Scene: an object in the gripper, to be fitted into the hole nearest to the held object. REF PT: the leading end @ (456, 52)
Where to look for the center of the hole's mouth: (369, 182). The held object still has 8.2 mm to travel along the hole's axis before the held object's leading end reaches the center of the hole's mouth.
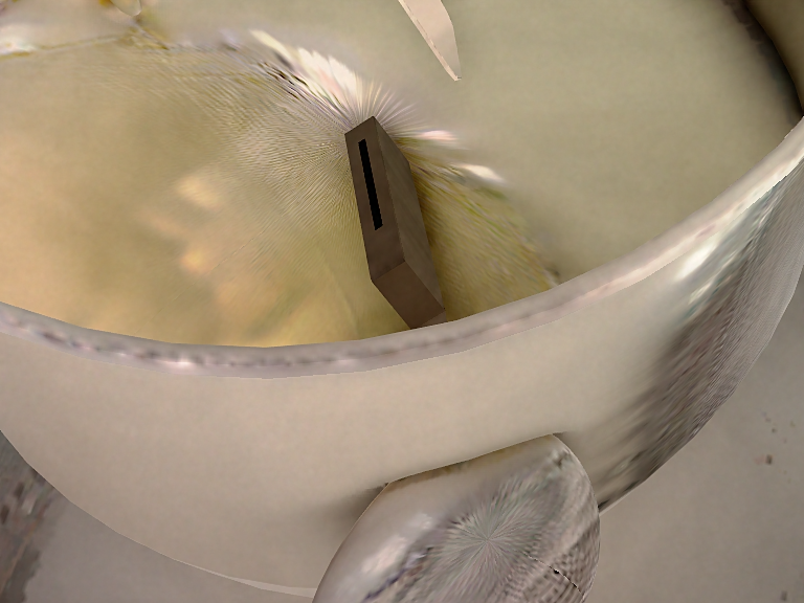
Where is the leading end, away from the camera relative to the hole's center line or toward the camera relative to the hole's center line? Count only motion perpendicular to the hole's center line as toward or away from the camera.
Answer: away

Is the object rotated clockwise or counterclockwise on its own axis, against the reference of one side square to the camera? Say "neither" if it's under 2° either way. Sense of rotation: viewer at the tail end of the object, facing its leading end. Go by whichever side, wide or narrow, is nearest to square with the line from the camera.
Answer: clockwise

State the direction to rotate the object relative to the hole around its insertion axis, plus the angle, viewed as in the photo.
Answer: counterclockwise, 3.2°

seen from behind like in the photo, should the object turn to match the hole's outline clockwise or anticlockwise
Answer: anticlockwise

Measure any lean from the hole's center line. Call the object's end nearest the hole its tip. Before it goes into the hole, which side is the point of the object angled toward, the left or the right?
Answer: It's angled toward the left.

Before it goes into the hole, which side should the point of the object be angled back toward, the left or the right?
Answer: It should be angled back toward the right.

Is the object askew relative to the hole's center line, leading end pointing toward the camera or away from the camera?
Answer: toward

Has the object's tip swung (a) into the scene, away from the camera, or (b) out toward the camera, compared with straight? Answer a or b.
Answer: b
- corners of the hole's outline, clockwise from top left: (358, 142), (365, 138), (382, 225), (375, 230)
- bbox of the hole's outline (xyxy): [358, 138, 382, 230]
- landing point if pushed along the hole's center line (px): (475, 79)
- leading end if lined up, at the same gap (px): (349, 156)
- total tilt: 2.6°
